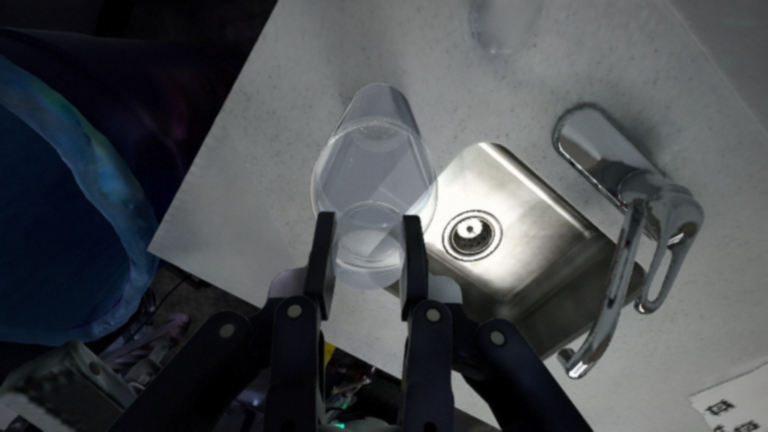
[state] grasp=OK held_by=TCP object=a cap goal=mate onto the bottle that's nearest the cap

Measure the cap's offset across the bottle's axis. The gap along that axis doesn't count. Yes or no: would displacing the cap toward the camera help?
No
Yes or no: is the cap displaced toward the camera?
Yes
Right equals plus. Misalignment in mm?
-0.8 mm
